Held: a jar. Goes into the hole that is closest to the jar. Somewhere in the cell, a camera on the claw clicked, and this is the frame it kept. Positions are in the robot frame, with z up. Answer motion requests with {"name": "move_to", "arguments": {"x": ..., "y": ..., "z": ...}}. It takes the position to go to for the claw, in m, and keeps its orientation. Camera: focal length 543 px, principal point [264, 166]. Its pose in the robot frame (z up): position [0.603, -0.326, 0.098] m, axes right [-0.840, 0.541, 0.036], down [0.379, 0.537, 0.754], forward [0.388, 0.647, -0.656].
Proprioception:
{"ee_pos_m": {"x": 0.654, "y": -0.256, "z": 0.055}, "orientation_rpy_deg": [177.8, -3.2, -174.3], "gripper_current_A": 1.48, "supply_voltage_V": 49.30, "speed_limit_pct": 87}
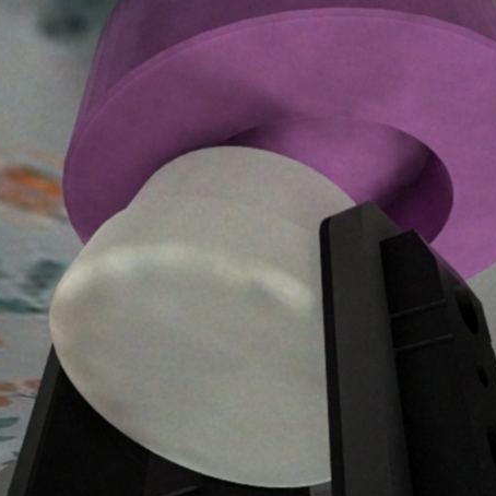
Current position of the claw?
{"x": 0.654, "y": -0.256, "z": 0.055}
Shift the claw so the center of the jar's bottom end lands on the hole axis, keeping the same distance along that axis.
{"name": "move_to", "arguments": {"x": 0.644, "y": -0.249, "z": 0.055}}
